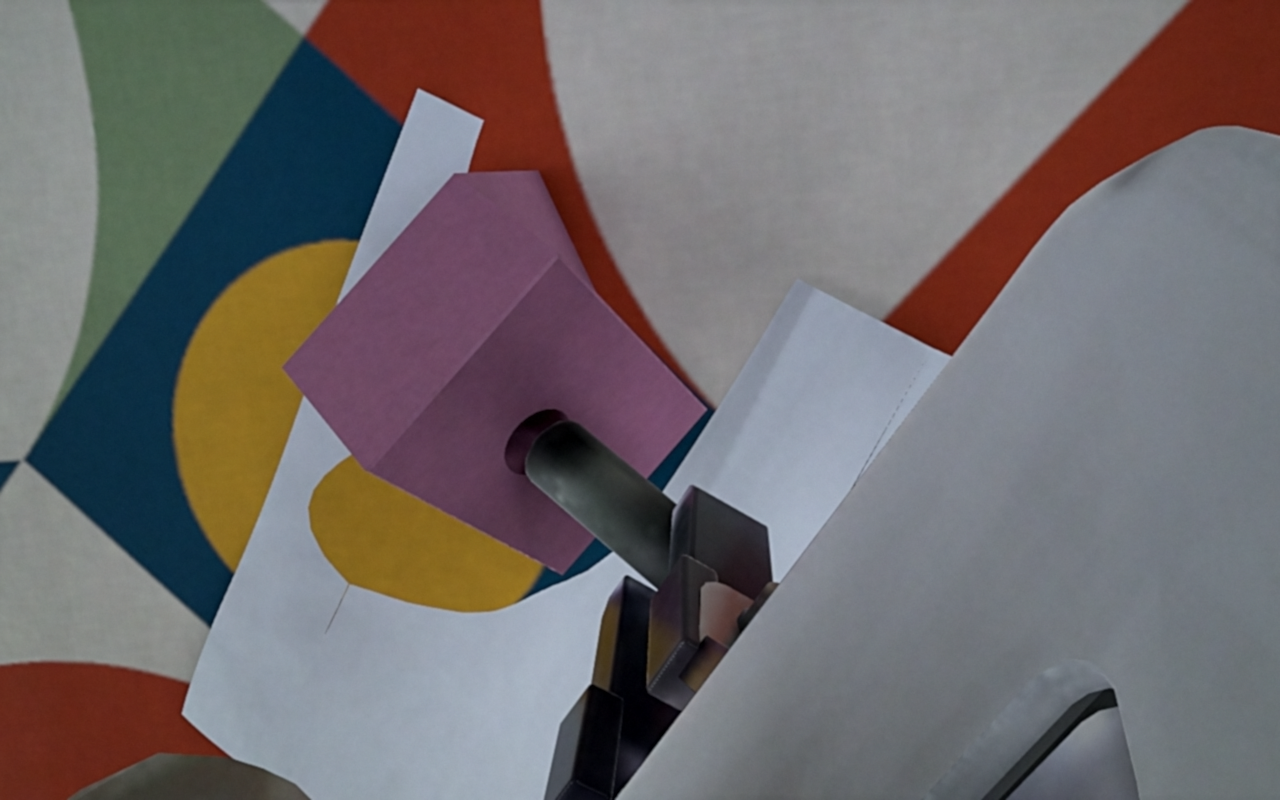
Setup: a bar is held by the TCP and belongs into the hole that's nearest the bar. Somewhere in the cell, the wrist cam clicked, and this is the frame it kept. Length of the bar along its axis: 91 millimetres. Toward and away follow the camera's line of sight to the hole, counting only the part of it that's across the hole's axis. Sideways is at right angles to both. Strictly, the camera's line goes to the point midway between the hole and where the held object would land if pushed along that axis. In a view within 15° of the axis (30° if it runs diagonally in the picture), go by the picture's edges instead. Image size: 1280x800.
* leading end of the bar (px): (539, 438)
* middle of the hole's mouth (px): (538, 442)
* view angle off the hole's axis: 51°
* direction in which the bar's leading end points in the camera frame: [-0.75, -0.60, 0.27]
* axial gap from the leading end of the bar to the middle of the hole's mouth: 1.0 mm
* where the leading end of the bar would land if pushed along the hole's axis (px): (537, 436)
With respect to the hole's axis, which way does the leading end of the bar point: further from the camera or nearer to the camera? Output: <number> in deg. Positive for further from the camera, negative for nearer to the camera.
-20
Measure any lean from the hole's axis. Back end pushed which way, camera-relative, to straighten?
Toward the camera.
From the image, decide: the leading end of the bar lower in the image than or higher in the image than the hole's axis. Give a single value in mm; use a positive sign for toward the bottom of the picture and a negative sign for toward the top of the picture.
-0.7
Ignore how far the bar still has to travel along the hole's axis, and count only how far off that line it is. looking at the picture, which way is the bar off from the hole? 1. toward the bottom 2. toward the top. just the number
2
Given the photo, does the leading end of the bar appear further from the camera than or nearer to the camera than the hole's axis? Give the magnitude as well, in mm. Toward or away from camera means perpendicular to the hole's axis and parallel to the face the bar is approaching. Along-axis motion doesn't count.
nearer, 1.7 mm
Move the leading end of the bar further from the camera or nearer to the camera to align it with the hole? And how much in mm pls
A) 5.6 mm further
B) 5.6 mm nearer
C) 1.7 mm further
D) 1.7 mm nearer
C
